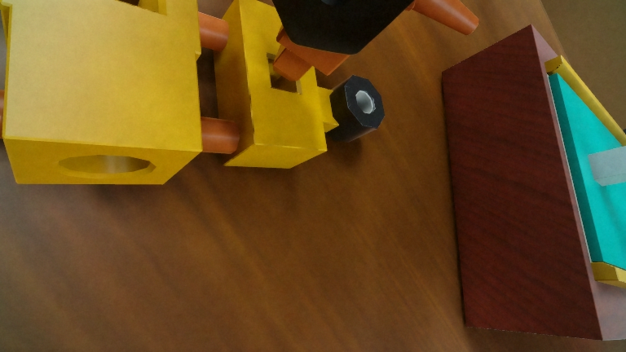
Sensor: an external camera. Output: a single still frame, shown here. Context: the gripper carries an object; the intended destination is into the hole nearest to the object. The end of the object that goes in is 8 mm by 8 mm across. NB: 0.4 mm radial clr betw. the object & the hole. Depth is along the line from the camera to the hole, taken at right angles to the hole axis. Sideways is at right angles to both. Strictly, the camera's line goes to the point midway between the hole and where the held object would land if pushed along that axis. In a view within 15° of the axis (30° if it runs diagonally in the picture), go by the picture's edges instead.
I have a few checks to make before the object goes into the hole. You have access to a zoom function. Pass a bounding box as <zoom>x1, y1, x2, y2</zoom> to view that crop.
<zoom>230, 20, 330, 120</zoom>
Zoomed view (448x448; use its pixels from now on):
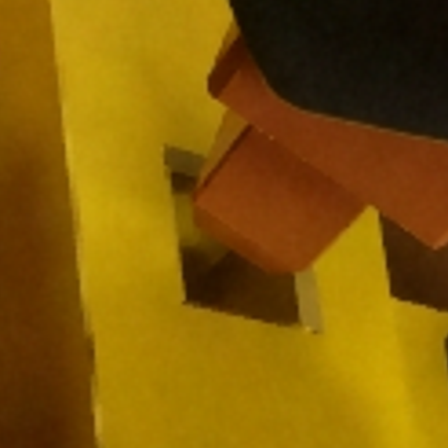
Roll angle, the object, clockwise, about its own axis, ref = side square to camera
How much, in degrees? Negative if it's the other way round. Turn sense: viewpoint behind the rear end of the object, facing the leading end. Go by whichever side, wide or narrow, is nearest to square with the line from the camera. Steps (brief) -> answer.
Across its leading end, its midline runs from [195, 186] to [289, 248]
Square to the camera, that would run from [200, 178] to [284, 257]
So it's rolled about 14° counterclockwise
Answer: -14
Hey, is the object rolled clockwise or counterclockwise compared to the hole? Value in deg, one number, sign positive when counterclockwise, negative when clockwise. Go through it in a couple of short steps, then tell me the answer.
Across its leading end, its midline runs from [195, 186] to [289, 248]
Matched to the hole, that would run from [193, 207] to [290, 227]
So it's rolled about 26° clockwise
Answer: -26
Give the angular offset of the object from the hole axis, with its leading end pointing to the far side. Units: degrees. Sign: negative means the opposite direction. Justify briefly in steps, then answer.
Leading end at [243, 218]
10 mm back along its center line: [325, 120]
If it were straight, that would be at [339, 130]
The difference has a component of 4.4 px to the near side
At about 11.51 px/mm, that's 4.4 / 11.51 = 0.4 mm
Its rear end leans asin(0.4 / 10) = 2° that way, so its leading end points to the far side
Answer: 2
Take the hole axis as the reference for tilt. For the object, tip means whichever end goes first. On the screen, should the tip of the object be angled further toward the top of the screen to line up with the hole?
Yes
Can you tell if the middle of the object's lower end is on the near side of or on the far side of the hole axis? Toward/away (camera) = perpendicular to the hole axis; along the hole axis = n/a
near side
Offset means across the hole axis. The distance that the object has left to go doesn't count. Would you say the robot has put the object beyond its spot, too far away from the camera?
No
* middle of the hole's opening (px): [244, 241]
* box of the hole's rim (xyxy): [170, 154, 315, 325]
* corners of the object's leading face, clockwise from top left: [211, 147], [303, 209], [275, 288], [179, 227]
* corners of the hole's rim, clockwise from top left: [170, 154], [296, 191], [315, 325], [188, 297]
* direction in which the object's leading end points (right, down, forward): [-0.53, 0.28, 0.80]
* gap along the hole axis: 2.4 mm
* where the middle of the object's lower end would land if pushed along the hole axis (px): [222, 237]
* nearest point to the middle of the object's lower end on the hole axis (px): [266, 222]
